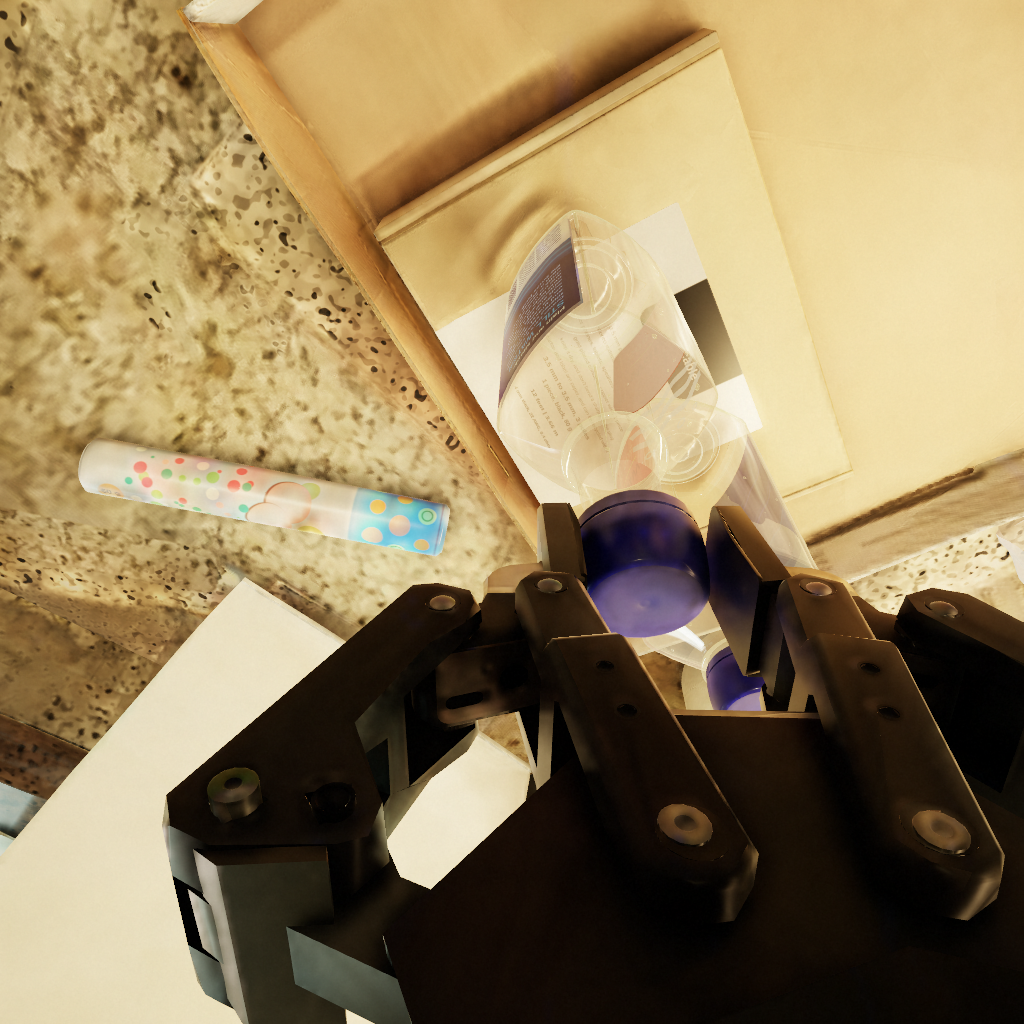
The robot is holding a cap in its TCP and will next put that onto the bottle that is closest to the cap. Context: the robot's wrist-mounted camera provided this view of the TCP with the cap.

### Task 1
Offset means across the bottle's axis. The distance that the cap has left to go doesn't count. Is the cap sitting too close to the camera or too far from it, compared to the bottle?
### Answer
Too close
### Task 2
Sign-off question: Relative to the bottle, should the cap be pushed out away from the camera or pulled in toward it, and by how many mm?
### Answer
Out away from the camera, 7 mm
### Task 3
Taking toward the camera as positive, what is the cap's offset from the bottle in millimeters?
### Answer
7 mm
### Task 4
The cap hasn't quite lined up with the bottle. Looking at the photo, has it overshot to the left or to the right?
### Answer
It has overshot to the right.
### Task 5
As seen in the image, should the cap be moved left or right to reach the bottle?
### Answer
Left
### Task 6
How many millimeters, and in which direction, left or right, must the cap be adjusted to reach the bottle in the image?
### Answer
2 mm, left
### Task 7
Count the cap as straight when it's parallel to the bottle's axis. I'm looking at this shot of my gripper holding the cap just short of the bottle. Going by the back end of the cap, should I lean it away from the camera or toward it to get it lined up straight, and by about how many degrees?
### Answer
Toward the camera, 9°
